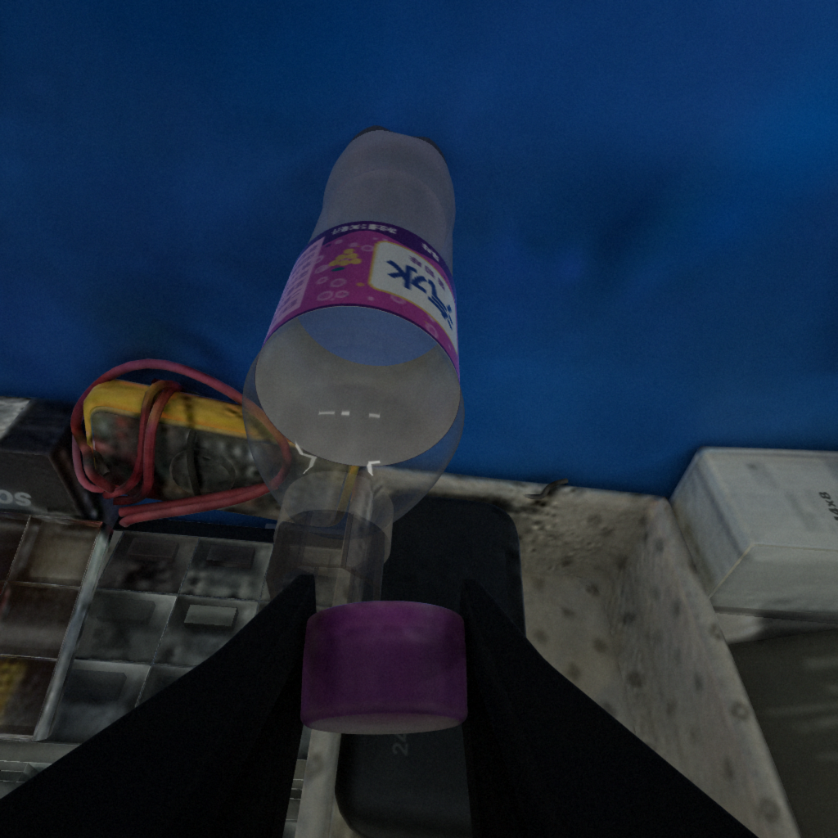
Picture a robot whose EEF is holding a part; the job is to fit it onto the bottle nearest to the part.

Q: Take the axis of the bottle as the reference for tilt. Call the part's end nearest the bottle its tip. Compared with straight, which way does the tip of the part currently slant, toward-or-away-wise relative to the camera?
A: Toward the camera
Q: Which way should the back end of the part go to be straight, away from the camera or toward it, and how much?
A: Toward the camera, 11 degrees.
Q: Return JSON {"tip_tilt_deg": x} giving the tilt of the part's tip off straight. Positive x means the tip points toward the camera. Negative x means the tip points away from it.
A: {"tip_tilt_deg": 11}
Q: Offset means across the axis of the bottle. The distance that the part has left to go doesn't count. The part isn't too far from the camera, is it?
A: No, it isn't.
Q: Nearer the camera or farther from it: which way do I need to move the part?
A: Farther from it.
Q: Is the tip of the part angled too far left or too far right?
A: Too far left
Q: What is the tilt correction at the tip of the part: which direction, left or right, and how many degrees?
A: Right, 5°
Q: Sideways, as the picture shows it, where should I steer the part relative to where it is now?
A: Further left
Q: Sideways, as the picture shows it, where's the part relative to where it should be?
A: Too far right
